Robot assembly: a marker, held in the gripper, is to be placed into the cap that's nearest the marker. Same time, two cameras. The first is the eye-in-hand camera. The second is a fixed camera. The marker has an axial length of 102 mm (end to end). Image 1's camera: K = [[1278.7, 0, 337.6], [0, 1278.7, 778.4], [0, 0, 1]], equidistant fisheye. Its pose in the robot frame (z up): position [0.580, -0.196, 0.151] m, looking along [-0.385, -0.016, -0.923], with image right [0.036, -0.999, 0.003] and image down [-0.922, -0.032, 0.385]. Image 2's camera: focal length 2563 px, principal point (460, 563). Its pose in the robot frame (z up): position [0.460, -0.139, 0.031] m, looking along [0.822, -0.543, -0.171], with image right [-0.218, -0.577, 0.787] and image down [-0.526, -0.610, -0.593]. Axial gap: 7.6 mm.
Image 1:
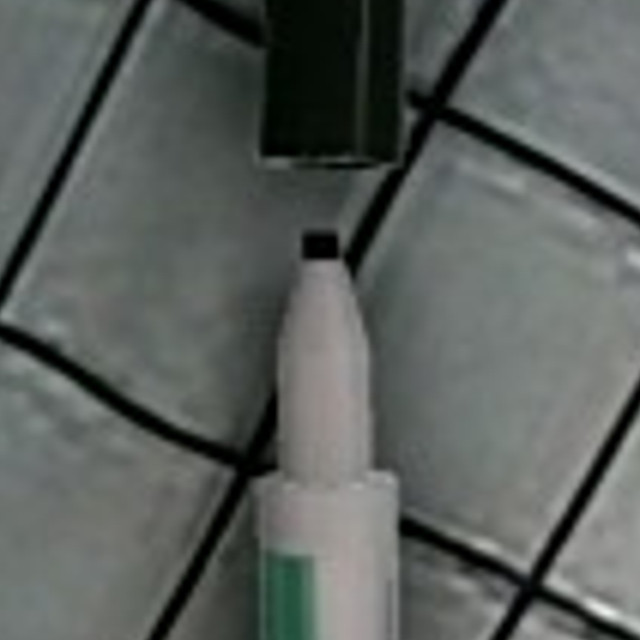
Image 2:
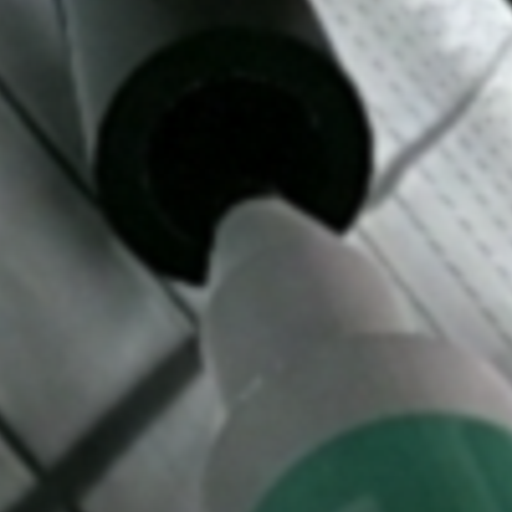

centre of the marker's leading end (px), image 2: (247, 212)
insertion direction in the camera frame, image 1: [0.04, -0.92, -0.39]
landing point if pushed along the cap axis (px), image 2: (227, 156)
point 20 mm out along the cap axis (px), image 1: (324, 345)
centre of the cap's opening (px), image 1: (330, 164)
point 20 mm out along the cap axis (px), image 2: (295, 326)
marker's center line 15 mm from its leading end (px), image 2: (308, 347)
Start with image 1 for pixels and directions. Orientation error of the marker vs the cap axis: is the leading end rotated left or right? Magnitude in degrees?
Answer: left, 3°
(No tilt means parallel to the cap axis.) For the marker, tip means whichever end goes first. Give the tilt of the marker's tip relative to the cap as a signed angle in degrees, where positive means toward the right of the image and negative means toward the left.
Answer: -3°
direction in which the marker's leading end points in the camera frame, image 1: [-0.02, -0.93, -0.37]
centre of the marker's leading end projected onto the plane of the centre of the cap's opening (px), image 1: (323, 164)
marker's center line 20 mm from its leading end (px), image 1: (324, 413)
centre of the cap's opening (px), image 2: (236, 164)
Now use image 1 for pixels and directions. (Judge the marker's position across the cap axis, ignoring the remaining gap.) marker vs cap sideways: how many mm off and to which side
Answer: 0.8 mm, left
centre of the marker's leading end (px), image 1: (321, 232)
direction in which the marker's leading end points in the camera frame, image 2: [-0.26, -0.55, 0.79]
